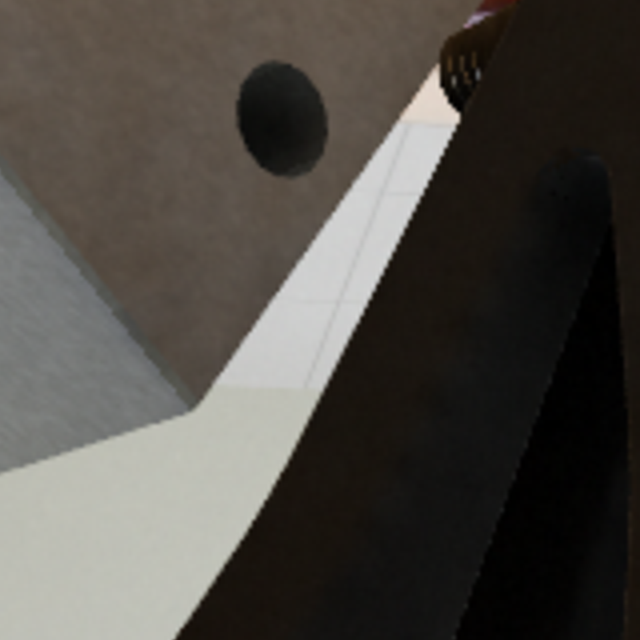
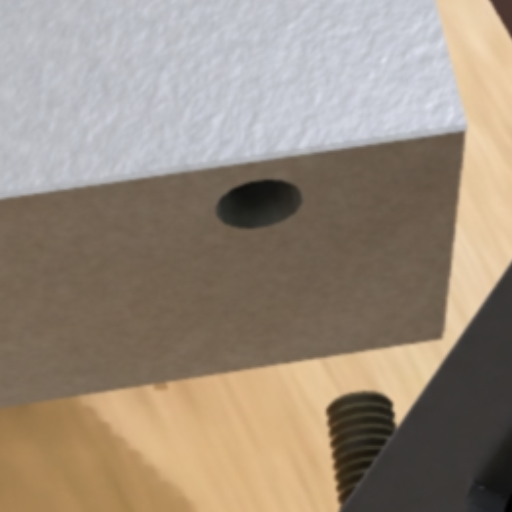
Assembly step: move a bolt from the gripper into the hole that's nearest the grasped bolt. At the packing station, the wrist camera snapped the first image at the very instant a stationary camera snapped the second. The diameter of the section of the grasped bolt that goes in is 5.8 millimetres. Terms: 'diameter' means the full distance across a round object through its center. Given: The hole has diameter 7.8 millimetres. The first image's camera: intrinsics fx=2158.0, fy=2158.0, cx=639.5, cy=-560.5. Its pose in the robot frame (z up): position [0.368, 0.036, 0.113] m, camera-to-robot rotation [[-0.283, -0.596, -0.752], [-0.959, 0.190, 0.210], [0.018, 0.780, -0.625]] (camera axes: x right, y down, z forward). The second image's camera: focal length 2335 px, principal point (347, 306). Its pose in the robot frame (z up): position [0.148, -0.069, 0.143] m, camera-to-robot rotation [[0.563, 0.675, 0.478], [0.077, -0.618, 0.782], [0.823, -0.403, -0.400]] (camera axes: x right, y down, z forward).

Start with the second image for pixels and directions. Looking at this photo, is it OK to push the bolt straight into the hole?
No. Swing the bolt's rear end 4° to the right and 3° nearer to the camera, pivoting on its leading end. Shift the bolt 5 mm to the left. Then guide it straight in.
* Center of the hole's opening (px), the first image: (283, 119)
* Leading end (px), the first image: (469, 81)
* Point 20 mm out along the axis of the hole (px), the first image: (485, 33)
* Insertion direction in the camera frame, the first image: [-0.73, 0.44, 0.53]
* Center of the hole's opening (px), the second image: (259, 204)
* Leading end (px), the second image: (358, 403)
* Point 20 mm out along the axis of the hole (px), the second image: (298, 399)
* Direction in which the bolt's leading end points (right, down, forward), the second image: [-0.13, -0.89, 0.44]
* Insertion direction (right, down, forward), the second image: [-0.18, -0.86, 0.48]
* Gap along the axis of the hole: 21 mm
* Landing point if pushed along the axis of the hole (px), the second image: (314, 194)
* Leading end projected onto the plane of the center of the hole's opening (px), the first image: (247, 171)

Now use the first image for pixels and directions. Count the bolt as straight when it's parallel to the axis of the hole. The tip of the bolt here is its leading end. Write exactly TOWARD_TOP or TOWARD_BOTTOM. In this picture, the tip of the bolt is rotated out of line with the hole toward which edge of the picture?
TOWARD_BOTTOM

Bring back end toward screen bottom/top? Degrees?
Toward screen bottom, 4°
